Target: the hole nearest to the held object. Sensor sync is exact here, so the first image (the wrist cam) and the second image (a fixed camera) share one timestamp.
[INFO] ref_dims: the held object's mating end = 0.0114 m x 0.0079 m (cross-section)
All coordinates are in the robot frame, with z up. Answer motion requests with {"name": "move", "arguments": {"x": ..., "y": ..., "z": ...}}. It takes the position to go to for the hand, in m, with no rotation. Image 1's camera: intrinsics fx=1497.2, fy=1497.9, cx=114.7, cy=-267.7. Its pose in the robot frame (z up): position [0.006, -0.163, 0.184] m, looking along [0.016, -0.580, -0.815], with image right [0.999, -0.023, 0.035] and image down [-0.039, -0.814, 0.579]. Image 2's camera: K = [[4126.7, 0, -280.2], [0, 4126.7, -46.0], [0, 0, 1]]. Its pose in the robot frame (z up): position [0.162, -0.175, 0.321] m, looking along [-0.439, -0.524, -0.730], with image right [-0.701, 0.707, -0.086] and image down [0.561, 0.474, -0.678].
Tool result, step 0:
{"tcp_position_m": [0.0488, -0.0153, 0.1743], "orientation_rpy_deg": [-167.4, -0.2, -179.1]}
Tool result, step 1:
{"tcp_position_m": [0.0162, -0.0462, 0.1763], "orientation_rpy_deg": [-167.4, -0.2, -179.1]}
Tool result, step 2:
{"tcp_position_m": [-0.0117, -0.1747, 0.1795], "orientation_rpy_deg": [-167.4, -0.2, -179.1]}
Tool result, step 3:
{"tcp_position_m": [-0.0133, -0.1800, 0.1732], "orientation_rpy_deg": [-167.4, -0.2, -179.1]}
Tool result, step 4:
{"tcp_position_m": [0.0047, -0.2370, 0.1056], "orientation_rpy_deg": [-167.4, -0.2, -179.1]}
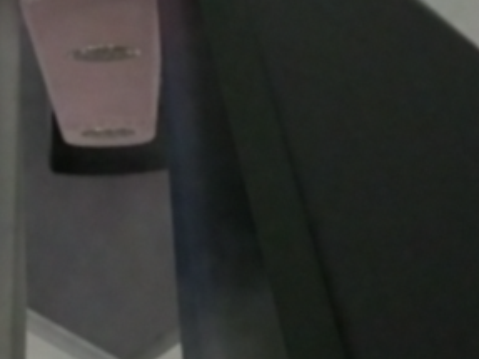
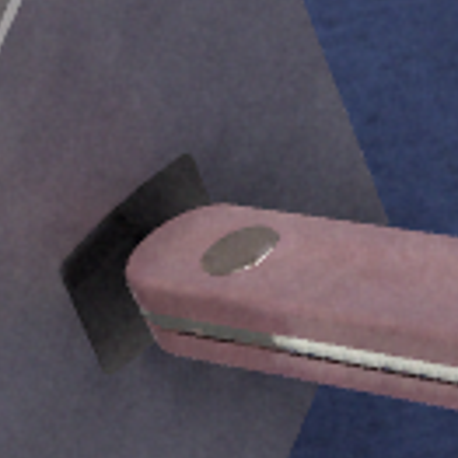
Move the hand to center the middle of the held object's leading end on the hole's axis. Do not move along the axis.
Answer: {"name": "move", "arguments": {"x": 0.0049, "y": -0.2373, "z": 0.1063}}

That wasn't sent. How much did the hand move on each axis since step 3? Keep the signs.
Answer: [0.0180, -0.0570, -0.0676]

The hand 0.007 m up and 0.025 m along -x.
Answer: {"name": "move", "arguments": {"x": -0.0203, "y": -0.2370, "z": 0.1126}}

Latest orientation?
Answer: [-167.4, -0.2, -179.1]
